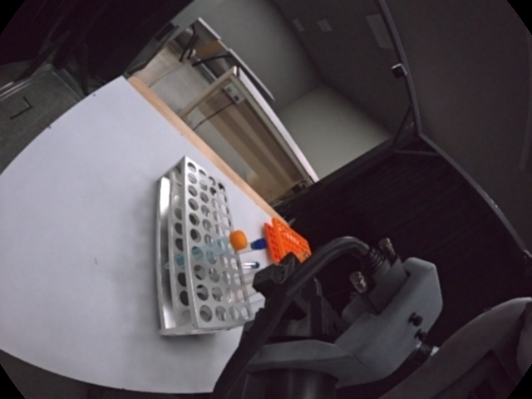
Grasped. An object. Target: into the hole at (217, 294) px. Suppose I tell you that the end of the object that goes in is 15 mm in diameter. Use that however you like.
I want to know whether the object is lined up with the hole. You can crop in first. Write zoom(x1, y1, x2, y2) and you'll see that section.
zoom(190, 260, 290, 360)
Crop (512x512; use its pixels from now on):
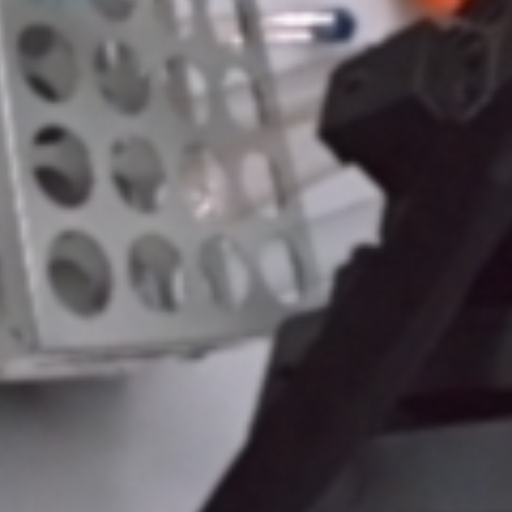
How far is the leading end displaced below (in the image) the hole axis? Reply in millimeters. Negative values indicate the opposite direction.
9
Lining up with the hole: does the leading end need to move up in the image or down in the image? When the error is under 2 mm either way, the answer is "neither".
up
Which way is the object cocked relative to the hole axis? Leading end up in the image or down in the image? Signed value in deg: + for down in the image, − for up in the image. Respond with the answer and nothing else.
7
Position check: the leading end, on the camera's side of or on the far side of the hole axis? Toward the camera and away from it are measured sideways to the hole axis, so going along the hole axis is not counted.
camera's side
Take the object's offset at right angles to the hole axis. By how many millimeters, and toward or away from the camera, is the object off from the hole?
6 mm toward the camera.
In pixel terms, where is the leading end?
(192, 202)
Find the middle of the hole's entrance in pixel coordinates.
(138, 174)
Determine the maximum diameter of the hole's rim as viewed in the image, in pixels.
81 px
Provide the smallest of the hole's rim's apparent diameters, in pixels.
52 px
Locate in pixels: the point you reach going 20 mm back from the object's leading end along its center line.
(264, 167)
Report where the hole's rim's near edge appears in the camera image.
(112, 181)
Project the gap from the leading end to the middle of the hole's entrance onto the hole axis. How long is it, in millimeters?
17 mm
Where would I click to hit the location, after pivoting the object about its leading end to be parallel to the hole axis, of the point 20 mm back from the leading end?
(266, 179)
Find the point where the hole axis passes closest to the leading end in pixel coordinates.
(195, 156)
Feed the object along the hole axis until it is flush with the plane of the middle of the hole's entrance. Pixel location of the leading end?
(134, 219)
